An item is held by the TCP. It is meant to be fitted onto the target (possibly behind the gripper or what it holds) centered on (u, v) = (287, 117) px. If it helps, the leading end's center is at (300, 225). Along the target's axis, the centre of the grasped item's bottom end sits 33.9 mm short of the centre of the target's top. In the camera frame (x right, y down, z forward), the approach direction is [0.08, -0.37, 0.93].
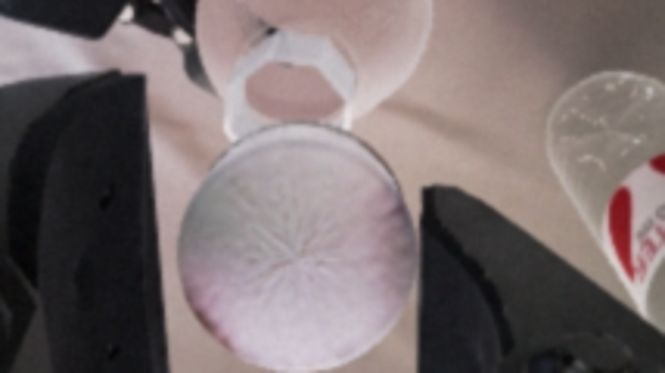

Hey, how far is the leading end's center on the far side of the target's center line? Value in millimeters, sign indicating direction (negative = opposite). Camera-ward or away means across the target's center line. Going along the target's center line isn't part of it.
2.8
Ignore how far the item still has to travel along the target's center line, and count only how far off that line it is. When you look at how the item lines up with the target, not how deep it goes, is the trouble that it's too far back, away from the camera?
Yes
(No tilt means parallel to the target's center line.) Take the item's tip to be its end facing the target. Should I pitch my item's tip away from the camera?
No.
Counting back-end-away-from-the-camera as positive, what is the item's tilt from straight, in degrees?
-17 degrees
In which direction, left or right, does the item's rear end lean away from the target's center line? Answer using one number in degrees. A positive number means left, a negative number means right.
0
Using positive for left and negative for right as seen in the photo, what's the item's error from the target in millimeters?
-6.5 mm
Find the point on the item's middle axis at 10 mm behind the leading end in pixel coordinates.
(298, 243)
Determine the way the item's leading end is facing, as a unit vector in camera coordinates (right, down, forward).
[0.01, -0.08, 1.00]
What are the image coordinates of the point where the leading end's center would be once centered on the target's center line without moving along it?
(262, 201)
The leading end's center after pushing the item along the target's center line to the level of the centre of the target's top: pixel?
(315, 136)
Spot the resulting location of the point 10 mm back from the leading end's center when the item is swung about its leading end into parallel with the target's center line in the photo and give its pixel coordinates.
(293, 262)
